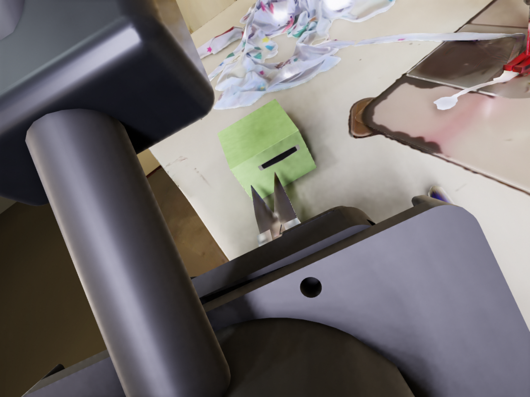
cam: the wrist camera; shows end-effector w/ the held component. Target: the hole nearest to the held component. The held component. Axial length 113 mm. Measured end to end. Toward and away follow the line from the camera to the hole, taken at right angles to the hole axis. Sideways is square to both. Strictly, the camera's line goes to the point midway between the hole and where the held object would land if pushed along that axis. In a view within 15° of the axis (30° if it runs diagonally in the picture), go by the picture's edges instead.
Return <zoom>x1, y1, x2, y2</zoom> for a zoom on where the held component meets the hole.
<zoom>170, 130, 300, 260</zoom>
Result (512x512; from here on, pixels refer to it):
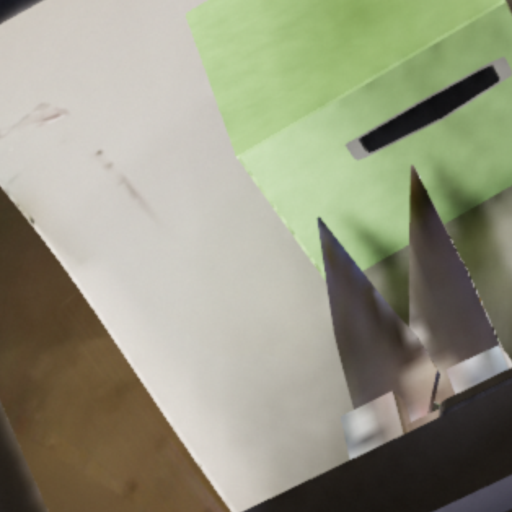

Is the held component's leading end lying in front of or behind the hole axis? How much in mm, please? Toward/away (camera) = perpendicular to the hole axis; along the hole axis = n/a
1.3 mm behind

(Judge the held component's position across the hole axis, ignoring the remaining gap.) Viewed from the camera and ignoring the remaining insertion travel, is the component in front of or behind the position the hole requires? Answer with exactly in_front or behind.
behind

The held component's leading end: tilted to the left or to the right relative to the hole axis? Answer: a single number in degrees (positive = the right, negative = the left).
5.2

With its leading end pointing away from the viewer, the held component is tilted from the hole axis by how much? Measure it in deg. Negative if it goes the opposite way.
-6.6

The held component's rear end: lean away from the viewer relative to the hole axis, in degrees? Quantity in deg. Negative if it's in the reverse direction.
6.6

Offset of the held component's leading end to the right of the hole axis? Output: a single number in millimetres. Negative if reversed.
-14.6

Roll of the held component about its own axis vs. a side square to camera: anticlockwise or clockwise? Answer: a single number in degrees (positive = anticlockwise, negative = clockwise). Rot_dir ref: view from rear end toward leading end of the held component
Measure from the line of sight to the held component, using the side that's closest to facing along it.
11.9

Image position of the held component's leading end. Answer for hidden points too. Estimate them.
(365, 191)

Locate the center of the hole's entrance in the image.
(430, 111)

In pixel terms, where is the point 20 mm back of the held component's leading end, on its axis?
(396, 284)

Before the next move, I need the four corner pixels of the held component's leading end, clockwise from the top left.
(315, 213), (413, 164), (416, 169), (319, 218)

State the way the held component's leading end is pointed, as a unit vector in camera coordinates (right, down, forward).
[-0.22, -0.70, 0.68]

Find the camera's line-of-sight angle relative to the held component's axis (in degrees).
44.4

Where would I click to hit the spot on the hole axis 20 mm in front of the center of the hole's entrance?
(470, 180)

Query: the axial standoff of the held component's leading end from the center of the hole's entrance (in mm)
8.9

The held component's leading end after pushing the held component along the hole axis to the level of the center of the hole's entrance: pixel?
(351, 160)
